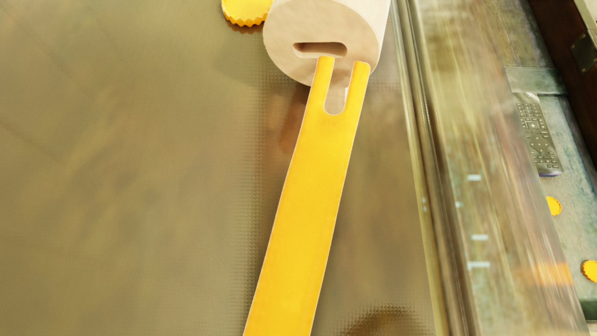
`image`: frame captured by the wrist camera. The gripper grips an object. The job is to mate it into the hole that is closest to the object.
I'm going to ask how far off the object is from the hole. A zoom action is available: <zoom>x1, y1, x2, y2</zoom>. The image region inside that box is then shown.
<zoom>200, 20, 430, 250</zoom>
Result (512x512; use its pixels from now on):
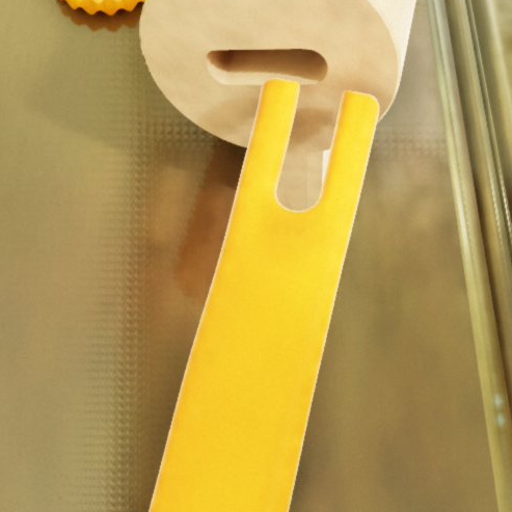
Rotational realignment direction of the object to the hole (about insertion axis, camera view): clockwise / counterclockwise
counterclockwise
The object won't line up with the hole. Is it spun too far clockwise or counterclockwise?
It's spun 14° too far clockwise.
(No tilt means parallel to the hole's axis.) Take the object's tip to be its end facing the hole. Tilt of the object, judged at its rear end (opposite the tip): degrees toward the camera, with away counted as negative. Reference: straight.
-7°
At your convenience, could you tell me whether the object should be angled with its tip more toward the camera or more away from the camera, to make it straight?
Away
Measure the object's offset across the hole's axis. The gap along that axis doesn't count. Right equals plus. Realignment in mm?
-10.8 mm
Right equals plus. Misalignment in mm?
10.8 mm
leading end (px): (322, 90)
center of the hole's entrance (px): (265, 67)
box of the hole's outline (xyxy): [205, 48, 327, 84]
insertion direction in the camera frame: [0.25, -0.88, 0.40]
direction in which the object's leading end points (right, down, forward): [0.24, -0.93, 0.28]
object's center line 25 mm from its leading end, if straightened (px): (293, 205)
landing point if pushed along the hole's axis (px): (325, 79)
